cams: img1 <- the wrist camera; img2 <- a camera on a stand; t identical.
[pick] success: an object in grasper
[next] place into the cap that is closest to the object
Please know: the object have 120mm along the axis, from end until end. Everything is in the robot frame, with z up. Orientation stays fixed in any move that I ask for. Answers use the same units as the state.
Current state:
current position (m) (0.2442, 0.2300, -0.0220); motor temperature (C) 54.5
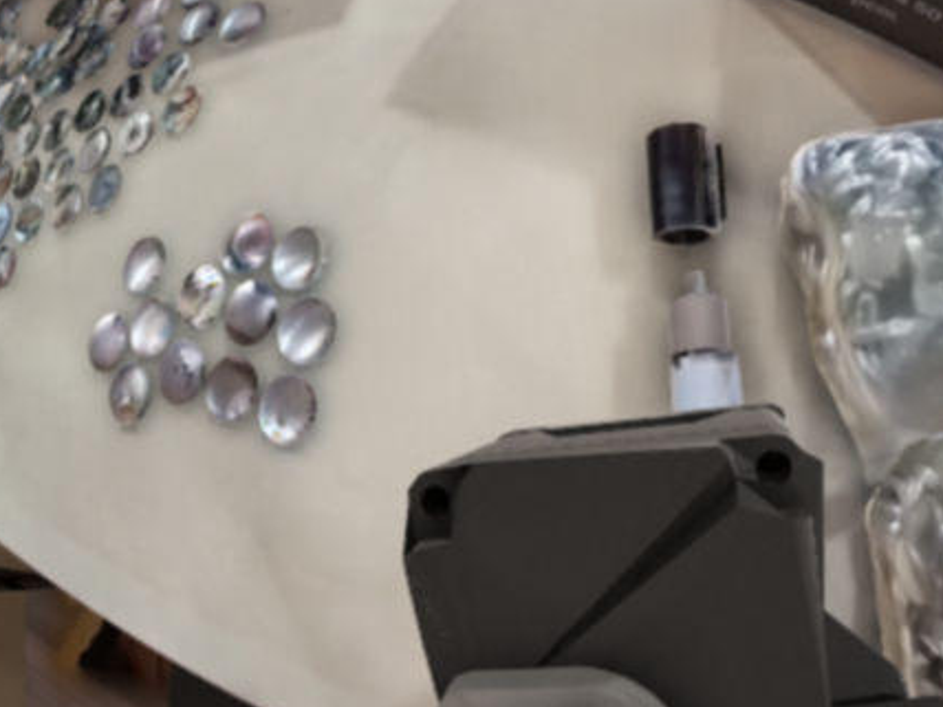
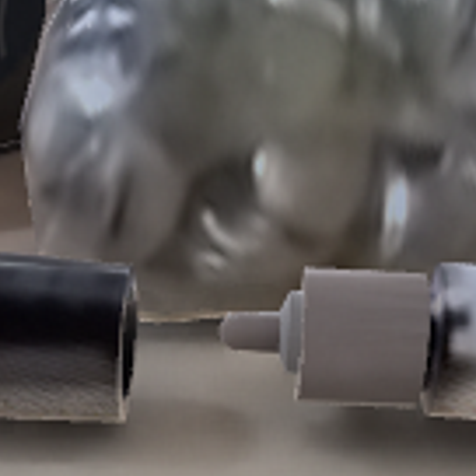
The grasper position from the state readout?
(0.2442, 0.2300, -0.0220)
